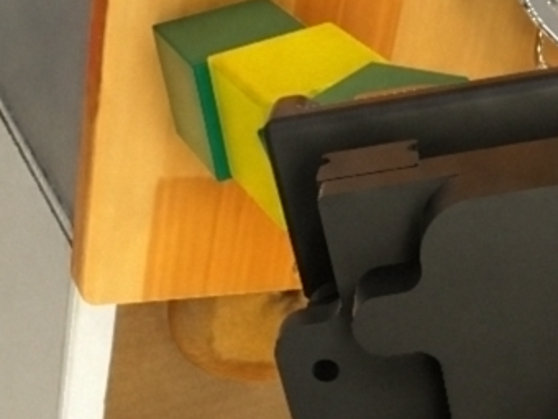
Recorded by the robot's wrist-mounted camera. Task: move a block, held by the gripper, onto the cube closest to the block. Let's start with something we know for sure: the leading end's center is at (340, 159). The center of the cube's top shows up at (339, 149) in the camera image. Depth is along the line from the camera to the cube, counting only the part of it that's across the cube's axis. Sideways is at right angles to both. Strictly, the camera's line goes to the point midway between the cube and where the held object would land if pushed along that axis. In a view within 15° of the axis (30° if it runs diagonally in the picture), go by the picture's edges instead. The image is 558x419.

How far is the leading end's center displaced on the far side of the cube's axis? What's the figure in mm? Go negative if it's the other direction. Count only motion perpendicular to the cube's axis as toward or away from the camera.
-4.7

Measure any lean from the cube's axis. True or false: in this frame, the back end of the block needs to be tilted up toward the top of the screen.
False

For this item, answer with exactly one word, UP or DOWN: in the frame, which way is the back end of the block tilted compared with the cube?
UP

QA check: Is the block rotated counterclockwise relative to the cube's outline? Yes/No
Yes

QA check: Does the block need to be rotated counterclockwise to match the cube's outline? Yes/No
No
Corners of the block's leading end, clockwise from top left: (253, 130), (371, 59), (416, 184), (309, 258)
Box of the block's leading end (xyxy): [253, 59, 416, 258]
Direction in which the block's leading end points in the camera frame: [-0.65, -0.21, 0.73]
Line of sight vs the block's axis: 36 degrees
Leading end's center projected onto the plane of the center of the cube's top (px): (321, 141)
